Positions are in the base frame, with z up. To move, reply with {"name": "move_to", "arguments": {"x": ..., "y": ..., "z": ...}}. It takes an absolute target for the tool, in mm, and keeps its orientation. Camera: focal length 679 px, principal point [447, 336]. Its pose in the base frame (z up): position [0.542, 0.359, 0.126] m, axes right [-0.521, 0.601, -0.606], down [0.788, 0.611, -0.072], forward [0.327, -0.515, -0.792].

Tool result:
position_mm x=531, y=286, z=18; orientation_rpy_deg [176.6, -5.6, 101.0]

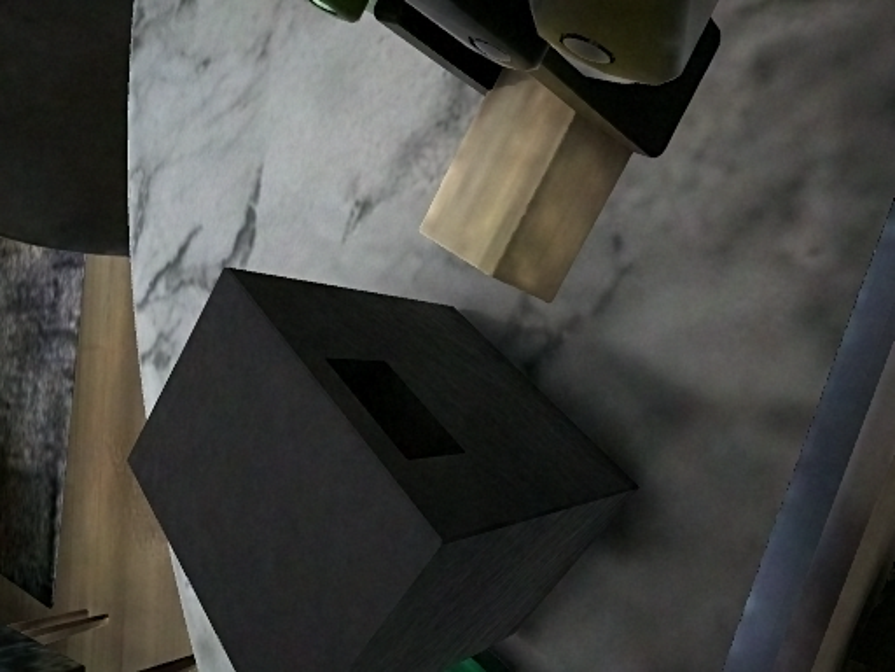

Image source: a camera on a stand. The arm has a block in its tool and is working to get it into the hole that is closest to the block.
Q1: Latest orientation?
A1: [176.6, -5.6, 101.0]
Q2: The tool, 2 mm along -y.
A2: {"name": "move_to", "arguments": {"x": 531, "y": 284, "z": 18}}
